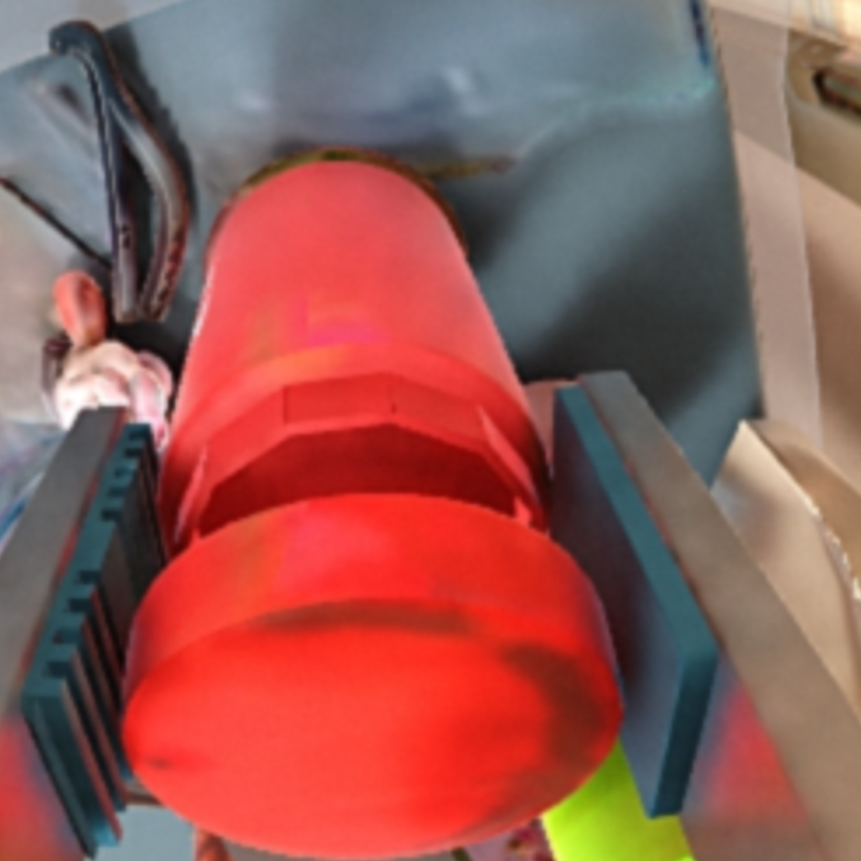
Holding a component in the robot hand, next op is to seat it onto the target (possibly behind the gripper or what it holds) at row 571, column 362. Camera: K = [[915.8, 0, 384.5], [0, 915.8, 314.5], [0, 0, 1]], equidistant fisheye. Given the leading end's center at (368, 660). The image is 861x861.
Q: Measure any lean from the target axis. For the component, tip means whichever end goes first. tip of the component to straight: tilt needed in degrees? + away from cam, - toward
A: +6°
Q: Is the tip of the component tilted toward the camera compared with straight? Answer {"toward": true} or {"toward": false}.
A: {"toward": true}
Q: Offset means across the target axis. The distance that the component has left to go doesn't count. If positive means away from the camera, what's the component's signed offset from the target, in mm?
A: +2 mm
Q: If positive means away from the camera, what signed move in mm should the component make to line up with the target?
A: -2 mm
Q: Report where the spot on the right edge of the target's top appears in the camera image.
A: (547, 552)
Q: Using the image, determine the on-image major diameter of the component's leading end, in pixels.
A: 470 px
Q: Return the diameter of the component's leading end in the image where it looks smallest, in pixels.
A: 288 px
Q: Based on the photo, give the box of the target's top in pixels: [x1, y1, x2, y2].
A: [173, 411, 544, 695]
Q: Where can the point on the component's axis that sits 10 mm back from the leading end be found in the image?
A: (374, 743)
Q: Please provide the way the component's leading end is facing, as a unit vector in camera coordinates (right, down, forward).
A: [-0.06, -0.51, 0.86]
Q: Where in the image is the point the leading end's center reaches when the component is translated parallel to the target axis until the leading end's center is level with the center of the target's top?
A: (361, 583)
